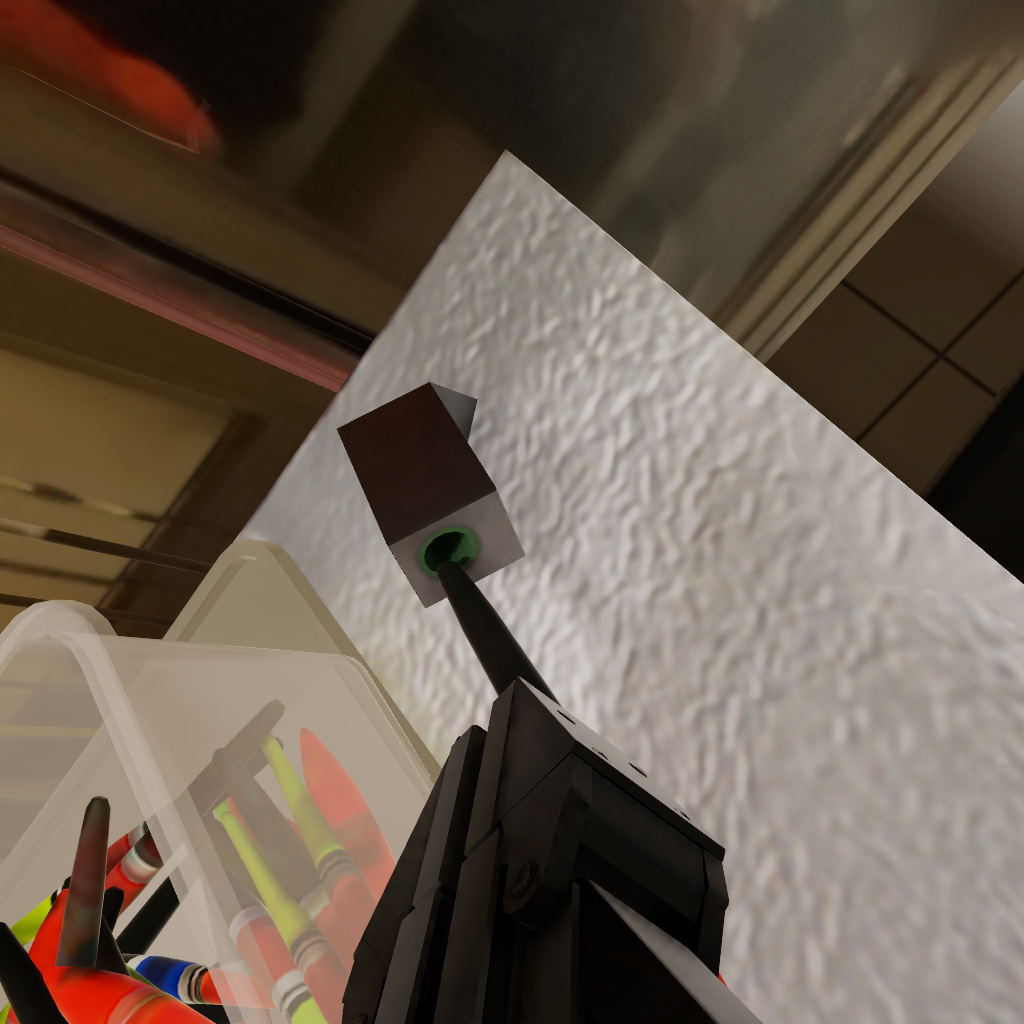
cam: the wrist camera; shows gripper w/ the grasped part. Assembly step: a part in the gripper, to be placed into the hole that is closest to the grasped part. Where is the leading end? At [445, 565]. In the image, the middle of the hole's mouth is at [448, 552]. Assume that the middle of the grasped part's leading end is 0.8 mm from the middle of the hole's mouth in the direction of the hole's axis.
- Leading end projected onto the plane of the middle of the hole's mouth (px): [444, 563]
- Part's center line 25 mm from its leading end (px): [504, 660]
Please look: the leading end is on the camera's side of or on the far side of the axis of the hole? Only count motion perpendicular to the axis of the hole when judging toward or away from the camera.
Far side
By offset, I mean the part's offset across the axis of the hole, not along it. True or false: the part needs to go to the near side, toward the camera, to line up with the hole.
True
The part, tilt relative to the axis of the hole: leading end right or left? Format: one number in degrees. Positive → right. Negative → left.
-4
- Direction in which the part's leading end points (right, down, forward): [-0.49, -0.70, 0.52]
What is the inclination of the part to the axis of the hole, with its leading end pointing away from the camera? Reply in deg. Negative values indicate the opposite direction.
-15
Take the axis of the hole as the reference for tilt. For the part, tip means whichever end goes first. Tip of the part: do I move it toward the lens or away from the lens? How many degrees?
Away from the lens, 15°
